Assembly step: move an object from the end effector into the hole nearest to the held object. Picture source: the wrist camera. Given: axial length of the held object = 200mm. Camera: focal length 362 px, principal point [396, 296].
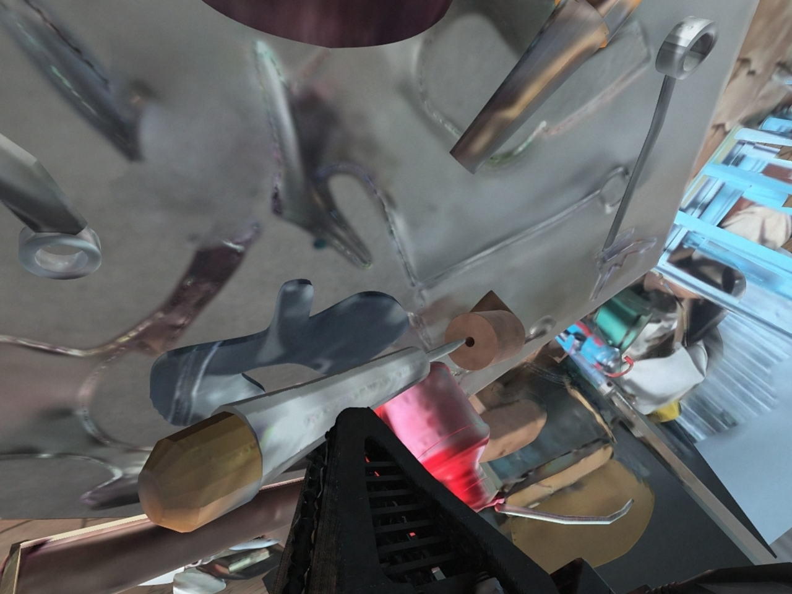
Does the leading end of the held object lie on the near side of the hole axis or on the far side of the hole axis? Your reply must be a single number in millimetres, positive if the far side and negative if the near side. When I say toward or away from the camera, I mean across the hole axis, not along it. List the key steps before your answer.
Leading end at [463, 340], hole at [469, 341]
Gap along the axis ≈ 1.9 mm
Pushed straight in, it lands at [464, 340]
Its miss has a component of 4.3 px to the far side
Scale that way ≈ 1.28 px/mm
Offset = 4.3 / 1.28 = 3.4 mm
So: 3.4
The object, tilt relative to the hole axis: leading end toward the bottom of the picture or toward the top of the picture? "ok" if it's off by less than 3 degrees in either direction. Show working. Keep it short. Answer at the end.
Leading end at [463, 340]
50 mm back along its center line: [432, 355]
If it were straight, that would be at [425, 348]
The difference has a component of 7.9 px toward the bottom of the picture
At about 1.72 px/mm, that's 7.9 / 1.72 = 4.6 mm
Its tail end leans asin(4.6 / 50) = 5° that way, so its leading end points toward the top of the picture
So: up
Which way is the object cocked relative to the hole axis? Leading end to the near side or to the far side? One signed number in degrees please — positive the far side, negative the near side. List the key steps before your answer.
If it were straight, the object would be seen about 27° from end-on
It's seen about 24° from end-on
Its tail end leans 27 - 24 = 3° to the near side, so its leading end points to the far side
So: 3
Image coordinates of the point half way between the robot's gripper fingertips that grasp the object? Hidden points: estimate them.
[343, 420]
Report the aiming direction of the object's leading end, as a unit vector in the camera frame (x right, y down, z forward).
[0.53, -0.07, 0.85]
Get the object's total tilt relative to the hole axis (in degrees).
7 degrees
